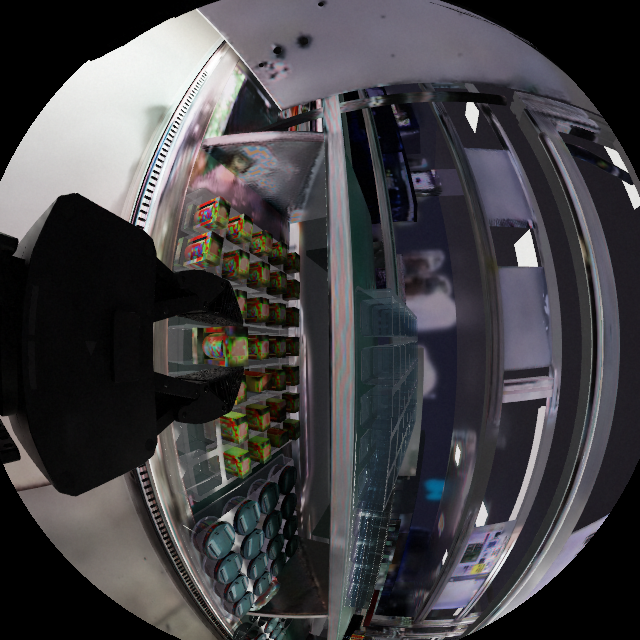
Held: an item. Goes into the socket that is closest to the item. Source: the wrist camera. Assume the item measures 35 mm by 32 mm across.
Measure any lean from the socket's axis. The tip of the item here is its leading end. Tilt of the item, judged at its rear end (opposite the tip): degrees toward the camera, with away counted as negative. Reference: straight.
11°
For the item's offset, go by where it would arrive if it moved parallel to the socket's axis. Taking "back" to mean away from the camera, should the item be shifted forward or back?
back
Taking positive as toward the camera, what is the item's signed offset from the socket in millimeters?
+4.8 mm
